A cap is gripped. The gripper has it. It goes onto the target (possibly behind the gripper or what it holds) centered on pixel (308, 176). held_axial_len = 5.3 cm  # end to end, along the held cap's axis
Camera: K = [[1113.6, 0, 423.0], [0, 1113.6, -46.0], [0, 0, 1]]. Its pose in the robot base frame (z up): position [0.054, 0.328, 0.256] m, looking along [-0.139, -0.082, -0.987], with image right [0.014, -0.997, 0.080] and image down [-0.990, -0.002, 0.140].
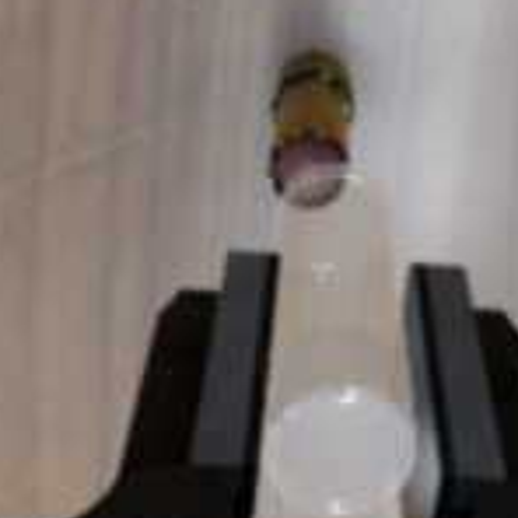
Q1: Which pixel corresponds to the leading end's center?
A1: (333, 216)

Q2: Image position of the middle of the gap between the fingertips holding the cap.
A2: (339, 353)

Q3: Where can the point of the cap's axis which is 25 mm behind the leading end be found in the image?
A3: (336, 310)

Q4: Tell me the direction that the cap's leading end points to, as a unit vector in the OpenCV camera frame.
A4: [-0.09, -0.28, 0.96]

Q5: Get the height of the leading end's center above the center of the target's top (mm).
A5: 26.8

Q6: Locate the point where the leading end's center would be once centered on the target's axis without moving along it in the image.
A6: (304, 234)

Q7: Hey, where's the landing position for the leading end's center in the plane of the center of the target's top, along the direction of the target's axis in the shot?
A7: (333, 161)

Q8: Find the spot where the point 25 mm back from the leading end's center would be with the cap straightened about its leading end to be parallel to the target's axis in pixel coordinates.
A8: (333, 286)

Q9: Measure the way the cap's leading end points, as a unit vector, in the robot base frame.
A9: [0.14, 0.01, -0.99]

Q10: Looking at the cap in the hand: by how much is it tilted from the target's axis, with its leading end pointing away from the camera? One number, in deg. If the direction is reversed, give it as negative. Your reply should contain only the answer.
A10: -8

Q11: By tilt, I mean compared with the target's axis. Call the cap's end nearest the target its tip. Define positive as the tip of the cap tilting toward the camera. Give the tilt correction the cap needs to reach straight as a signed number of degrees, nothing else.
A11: -8

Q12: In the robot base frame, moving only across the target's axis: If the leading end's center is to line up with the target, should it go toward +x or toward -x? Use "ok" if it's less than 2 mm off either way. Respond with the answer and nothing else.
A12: -x

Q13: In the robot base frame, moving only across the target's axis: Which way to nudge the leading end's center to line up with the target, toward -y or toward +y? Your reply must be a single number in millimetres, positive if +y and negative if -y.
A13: 4.5

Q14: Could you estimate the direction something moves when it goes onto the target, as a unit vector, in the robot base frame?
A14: [0.00, 0.00, -1.00]

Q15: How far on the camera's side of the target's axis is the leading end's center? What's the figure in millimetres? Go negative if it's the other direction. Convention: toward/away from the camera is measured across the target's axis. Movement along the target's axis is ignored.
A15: 2.9
